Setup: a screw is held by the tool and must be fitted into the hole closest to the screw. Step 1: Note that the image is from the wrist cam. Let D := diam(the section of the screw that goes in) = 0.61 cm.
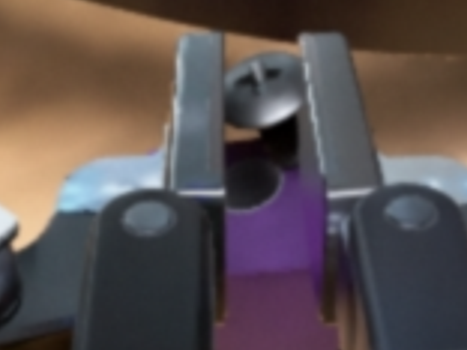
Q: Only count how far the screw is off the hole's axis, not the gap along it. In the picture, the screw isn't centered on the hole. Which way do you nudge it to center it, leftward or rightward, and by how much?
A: Leftward, 7.9 mm
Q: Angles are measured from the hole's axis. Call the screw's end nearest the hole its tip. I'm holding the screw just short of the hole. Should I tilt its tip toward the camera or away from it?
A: Toward the camera.
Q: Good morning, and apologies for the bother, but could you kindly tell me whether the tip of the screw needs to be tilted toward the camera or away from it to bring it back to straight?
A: Toward
